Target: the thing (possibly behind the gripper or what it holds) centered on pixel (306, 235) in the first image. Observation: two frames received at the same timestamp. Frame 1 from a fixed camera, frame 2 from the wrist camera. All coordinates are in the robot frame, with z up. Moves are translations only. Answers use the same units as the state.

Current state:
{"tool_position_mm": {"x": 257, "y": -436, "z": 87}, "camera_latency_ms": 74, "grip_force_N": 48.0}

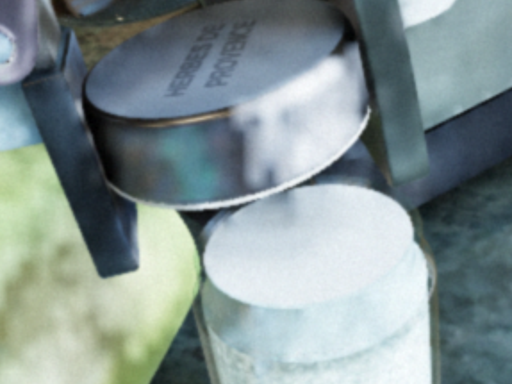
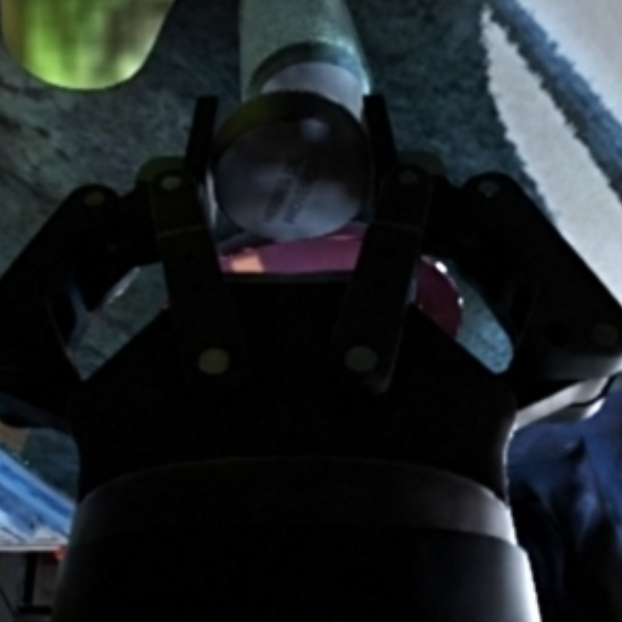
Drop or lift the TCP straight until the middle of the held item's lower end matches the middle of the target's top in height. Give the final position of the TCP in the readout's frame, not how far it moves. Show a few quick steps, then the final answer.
Now at {"x": 257, "y": -436, "z": 87}
Move by {"x": 0, "y": 0, "z": -22}
x: 257 + 0 = 257
y: -436 + 0 = -436
z: 87 - 22 = 65
Answer: {"x": 257, "y": -436, "z": 65}
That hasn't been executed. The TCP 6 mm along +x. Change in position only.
{"x": 6, "y": 0, "z": 0}
